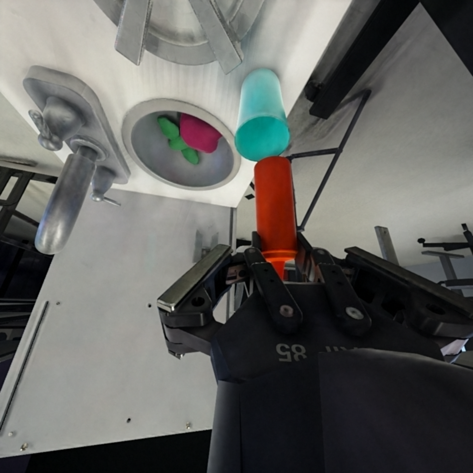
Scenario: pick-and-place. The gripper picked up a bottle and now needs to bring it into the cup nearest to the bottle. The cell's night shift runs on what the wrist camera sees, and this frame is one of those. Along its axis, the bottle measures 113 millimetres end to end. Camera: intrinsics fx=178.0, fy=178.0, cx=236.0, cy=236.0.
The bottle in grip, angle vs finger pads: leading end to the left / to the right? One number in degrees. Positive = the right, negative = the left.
-2
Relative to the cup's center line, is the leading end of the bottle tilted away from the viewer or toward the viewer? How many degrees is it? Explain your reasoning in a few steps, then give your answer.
Leading end at x=271, y=166
50 mm back along its center line: x=274, y=214
If it were straight, that would be at x=273, y=211
The difference has a component of 3.0 px away from the viewer
At about 0.5 px/mm, that's 3.0 / 0.5 = 6.0 mm
Its back end leans asin(6.0 / 50) = 7° that way, so its leading end points toward the viewer
Final answer: toward, 7 degrees
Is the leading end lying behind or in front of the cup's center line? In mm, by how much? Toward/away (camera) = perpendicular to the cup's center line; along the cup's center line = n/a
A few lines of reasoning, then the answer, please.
Leading end at x=271, y=166, cup at x=261, y=141
Gap along the axis ≈ 6.2 mm
Pushed straight in, it lands at x=271, y=161
Its miss has a component of 21.0 px away from the viewer
Scale that way ≈ 0.82 px/mm
Offset = 21.0 / 0.82 = 25.6 mm
Final answer: behind, 25.6 mm
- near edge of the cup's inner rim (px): x=259, y=116
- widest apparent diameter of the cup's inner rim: 54 px
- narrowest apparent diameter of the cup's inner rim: 44 px
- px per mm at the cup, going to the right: 1.2
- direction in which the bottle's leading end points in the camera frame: [-0.01, -0.97, 0.23]
